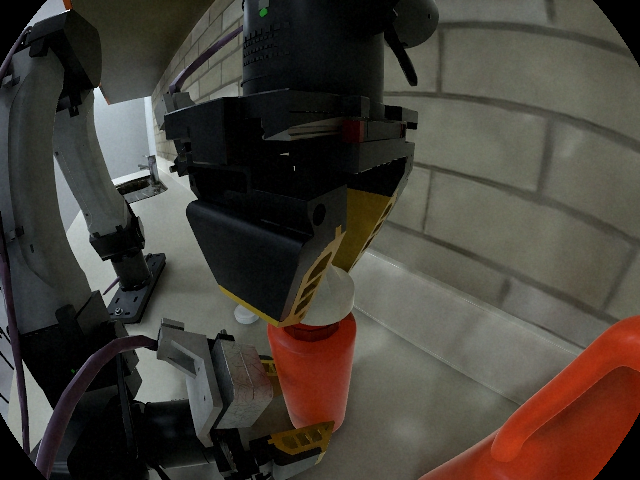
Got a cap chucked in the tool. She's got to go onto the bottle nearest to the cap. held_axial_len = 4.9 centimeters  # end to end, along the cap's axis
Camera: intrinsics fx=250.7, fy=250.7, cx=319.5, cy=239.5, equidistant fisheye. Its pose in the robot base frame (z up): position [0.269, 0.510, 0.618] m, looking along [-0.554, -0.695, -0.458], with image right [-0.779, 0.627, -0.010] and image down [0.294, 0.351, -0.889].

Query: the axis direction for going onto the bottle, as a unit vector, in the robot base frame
[0.00, 0.00, -1.00]
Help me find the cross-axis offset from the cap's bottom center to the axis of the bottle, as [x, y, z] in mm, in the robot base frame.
[5.4, -0.1, 0.0]
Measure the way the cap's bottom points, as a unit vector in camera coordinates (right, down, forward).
[0.02, 0.87, 0.48]
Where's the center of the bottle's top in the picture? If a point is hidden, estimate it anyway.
(310, 308)
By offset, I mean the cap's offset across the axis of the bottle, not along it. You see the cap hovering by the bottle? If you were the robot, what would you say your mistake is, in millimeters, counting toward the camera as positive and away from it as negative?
-3.2 mm
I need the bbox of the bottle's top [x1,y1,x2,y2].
[280, 290, 341, 331]
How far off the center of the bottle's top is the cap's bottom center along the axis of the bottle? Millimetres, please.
3.3 mm
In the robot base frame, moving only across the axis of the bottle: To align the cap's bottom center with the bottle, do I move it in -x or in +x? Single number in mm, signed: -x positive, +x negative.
-5.4
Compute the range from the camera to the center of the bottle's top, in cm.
14.3 cm
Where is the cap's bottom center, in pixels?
(318, 300)
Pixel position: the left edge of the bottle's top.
(280, 309)
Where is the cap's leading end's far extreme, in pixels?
(317, 278)
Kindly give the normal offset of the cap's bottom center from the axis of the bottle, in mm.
5.4 mm
